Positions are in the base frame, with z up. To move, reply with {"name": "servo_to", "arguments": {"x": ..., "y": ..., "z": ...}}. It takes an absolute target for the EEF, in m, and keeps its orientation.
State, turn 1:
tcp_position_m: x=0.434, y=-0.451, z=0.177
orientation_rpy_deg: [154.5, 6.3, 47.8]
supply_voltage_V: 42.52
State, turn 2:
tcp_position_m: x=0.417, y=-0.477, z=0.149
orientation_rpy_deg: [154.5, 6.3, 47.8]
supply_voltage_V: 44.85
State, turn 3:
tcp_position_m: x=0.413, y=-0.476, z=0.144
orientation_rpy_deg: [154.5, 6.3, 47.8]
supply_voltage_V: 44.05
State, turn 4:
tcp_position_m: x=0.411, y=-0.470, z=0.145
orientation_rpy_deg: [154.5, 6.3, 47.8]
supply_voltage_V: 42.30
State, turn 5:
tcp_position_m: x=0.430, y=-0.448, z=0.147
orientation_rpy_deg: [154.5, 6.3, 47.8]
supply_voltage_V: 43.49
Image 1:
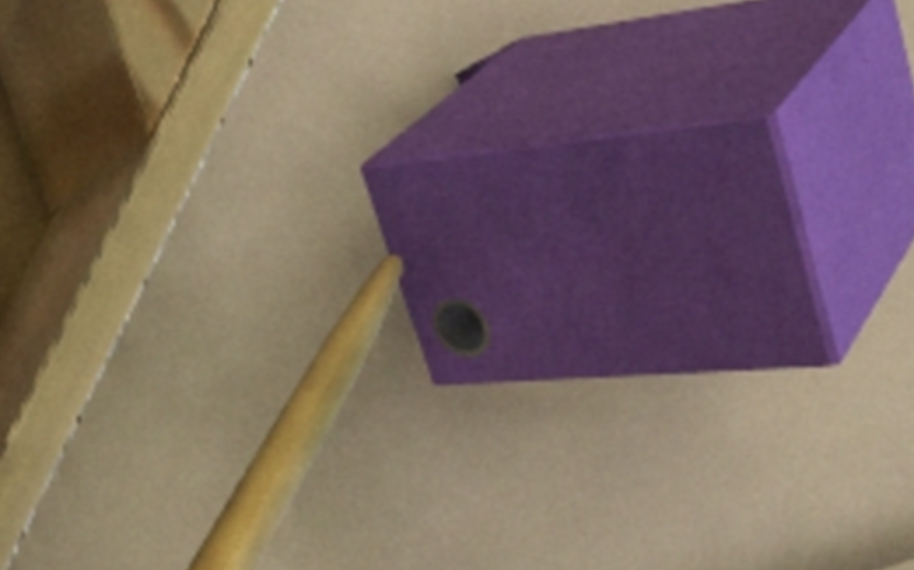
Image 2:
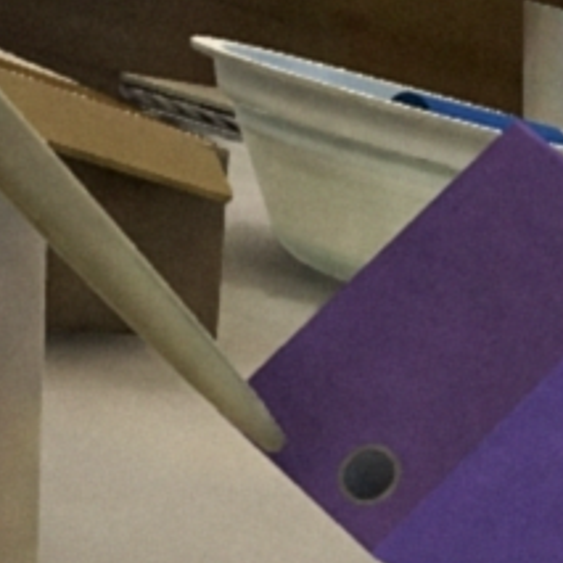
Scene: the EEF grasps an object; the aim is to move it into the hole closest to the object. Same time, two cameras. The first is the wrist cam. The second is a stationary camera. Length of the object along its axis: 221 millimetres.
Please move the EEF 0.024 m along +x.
{"name": "servo_to", "arguments": {"x": 0.454, "y": -0.448, "z": 0.147}}
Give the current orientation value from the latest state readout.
[154.5, 6.3, 47.8]
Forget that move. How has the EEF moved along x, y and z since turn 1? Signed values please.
x=-0.004, y=0.003, z=-0.030
